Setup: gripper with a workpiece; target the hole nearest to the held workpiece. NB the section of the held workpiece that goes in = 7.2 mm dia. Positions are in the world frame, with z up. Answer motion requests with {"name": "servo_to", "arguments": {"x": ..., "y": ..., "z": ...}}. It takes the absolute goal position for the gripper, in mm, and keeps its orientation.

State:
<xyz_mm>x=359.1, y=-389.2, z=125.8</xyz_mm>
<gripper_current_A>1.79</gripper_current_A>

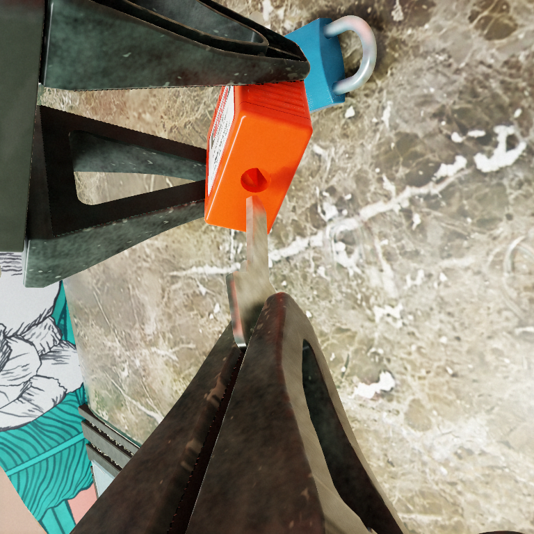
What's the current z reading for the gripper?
125.8
